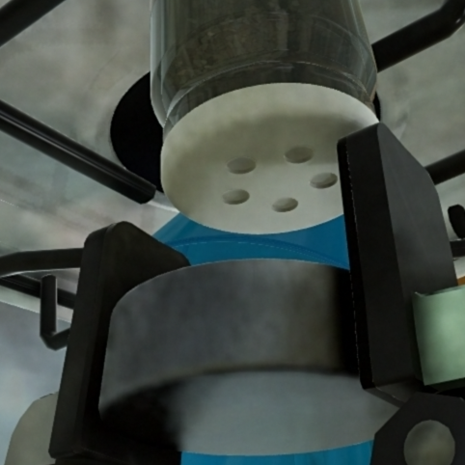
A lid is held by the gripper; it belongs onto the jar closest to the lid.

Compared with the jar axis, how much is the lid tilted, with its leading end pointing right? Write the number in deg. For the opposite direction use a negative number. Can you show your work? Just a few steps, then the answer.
Leading end at (260, 322)
10 mm back along its center line: (260, 391)
If it were straight, that would be at (267, 390)
The difference has a component of 6.7 px left
At about 7.1 px/mm, that's 6.7 / 7.1 = 0.9 mm
Its rear end leans asin(0.9 / 10) = 5° that way, so its leading end points right
=> 5

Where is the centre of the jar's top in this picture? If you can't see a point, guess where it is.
(276, 181)

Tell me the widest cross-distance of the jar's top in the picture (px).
227 px

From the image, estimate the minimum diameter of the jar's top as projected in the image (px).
124 px

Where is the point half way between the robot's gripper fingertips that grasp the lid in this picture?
(256, 196)

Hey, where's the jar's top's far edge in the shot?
(281, 236)

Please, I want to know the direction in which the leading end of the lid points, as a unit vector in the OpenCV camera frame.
[-0.03, -0.79, 0.61]

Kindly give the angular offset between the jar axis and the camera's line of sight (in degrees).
57°

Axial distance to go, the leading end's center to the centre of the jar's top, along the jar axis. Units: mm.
24.6 mm

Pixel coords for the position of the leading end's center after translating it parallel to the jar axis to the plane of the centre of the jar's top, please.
(246, 185)
